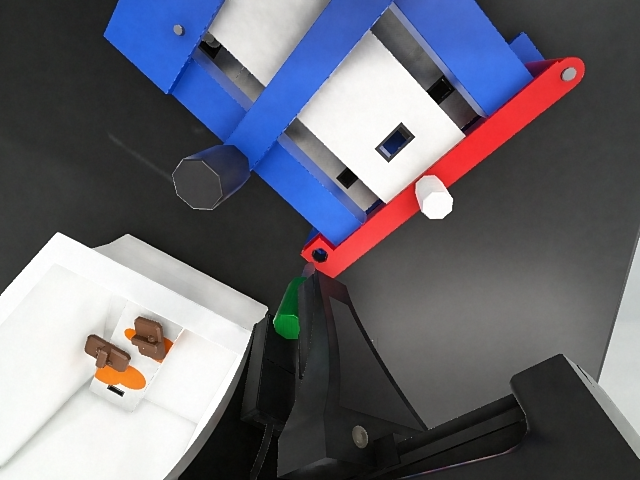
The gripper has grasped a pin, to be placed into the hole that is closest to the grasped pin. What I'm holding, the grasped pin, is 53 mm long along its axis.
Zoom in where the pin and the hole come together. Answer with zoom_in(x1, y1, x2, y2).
zoom_in(270, 220, 370, 320)
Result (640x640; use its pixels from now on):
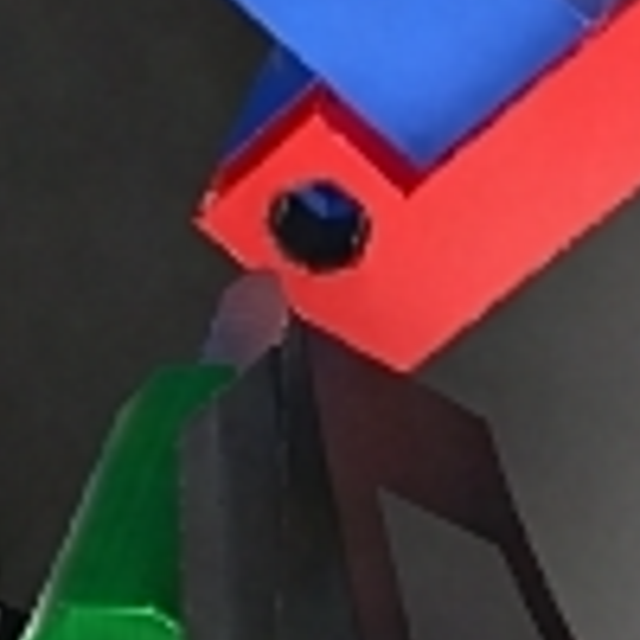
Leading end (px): [266, 278]
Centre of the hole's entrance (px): [317, 227]
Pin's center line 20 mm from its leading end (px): [222, 406]
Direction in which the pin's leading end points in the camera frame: [0.15, -0.45, 0.88]
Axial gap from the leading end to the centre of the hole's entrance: 3.0 mm
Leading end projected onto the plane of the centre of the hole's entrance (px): [272, 261]
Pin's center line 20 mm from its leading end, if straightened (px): [220, 404]

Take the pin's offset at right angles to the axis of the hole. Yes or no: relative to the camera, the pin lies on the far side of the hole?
Yes

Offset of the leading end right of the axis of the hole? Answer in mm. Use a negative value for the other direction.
-2.8

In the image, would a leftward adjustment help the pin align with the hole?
No

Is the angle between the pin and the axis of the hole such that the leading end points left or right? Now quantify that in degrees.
0.6° left
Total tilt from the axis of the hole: 0.6°
